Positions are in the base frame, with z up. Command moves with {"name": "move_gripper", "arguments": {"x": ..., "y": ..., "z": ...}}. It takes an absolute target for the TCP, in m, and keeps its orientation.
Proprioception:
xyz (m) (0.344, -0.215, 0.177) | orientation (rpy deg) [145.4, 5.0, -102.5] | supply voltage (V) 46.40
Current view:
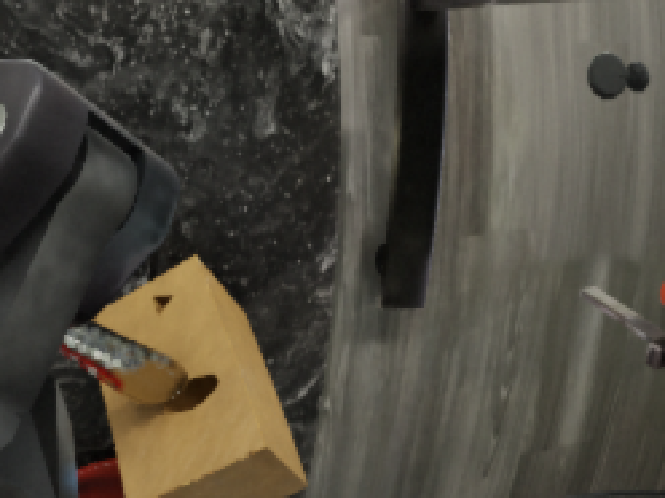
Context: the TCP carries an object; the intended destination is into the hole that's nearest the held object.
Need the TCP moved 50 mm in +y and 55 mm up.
{"name": "move_gripper", "arguments": {"x": 0.344, "y": -0.165, "z": 0.232}}
